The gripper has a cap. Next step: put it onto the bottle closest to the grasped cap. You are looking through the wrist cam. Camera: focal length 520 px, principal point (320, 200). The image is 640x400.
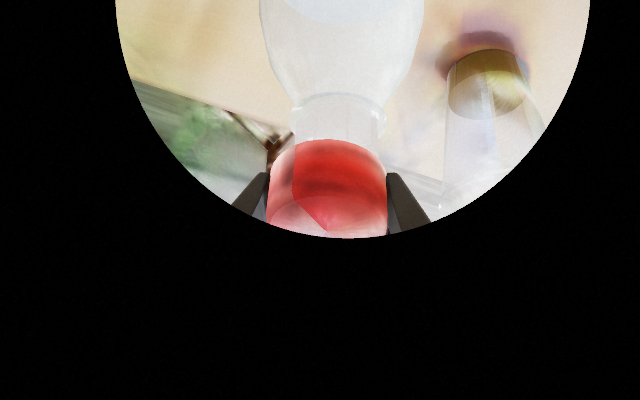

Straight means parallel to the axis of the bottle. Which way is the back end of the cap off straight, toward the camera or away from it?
Toward the camera, by 10°.
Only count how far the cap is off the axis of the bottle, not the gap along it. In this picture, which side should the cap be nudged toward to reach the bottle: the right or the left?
It should be nudged toward the right.
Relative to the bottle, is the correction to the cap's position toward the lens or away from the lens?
Away from the lens
